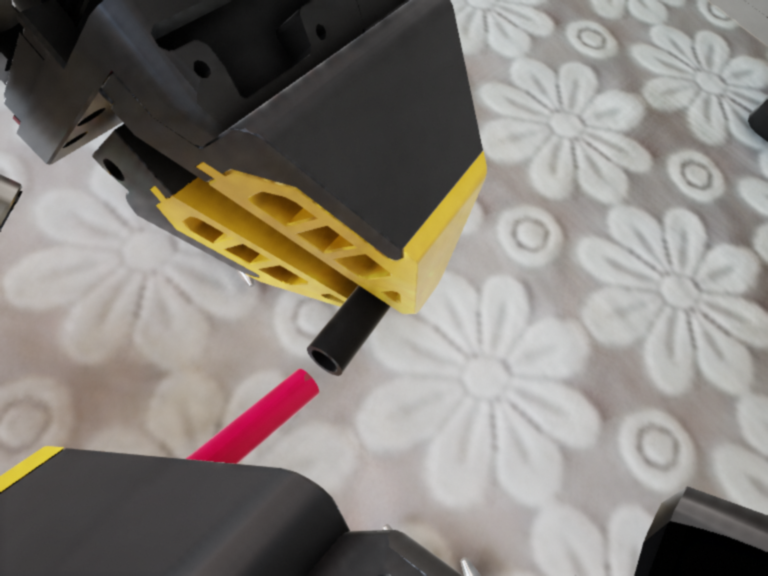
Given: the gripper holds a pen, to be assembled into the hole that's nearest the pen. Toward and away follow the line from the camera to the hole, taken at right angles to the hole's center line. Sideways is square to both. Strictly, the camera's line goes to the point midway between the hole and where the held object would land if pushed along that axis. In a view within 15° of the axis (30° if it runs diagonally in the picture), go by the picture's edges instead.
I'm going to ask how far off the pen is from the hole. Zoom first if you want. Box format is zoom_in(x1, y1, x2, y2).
zoom_in(200, 340, 410, 550)
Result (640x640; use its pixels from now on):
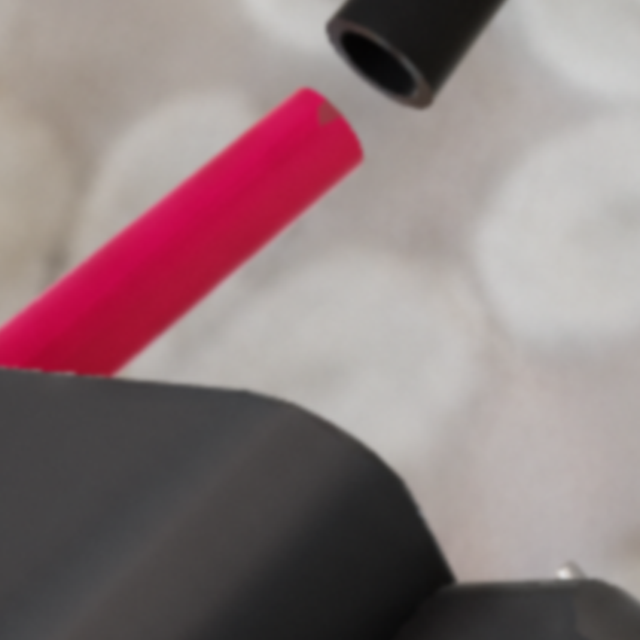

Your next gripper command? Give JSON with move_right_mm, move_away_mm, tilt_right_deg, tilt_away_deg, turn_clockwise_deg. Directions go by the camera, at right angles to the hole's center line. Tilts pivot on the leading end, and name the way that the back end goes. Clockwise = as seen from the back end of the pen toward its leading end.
{"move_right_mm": 0.0, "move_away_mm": 0.0, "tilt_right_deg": 12, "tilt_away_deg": 4, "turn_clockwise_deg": 0}
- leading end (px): [329, 127]
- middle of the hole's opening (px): [378, 64]
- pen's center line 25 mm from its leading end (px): [49, 358]
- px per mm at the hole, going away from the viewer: 4.3
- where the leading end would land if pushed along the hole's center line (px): [378, 64]
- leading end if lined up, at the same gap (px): [329, 127]
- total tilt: 13°
